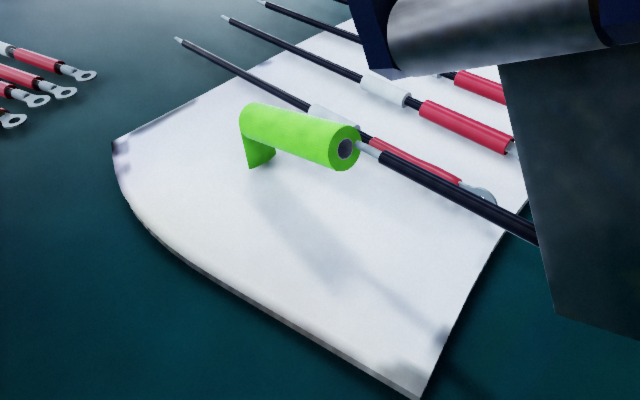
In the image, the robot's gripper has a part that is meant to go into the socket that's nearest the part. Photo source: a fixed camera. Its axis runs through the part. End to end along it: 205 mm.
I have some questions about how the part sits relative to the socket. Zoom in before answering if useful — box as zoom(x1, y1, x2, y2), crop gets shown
zoom(330, 90, 440, 200)
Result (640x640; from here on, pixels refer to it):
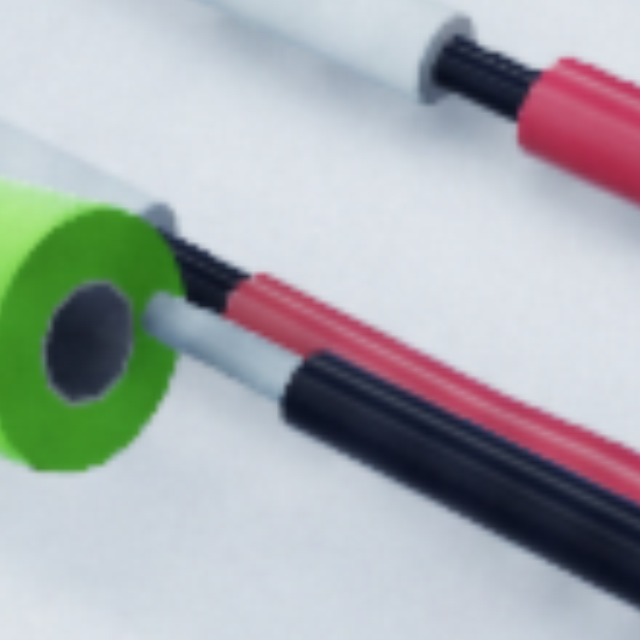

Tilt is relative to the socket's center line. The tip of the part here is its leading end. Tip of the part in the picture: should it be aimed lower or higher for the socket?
lower

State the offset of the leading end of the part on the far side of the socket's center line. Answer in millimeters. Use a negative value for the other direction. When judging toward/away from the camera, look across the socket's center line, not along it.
+4

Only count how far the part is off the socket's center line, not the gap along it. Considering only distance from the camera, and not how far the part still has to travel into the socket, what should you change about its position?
Move it closer to the camera

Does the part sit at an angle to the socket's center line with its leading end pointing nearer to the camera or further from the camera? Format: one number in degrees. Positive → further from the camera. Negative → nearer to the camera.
-6

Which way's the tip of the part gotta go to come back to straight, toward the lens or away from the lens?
Away
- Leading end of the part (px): x=157, y=312
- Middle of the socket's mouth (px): x=89, y=343
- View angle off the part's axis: 54°
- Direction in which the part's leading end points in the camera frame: [-0.67, -0.45, 0.59]
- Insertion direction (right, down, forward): [-0.65, -0.30, 0.70]

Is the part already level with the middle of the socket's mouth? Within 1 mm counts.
Yes
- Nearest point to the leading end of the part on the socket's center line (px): x=96, y=345
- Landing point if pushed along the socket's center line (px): x=150, y=310
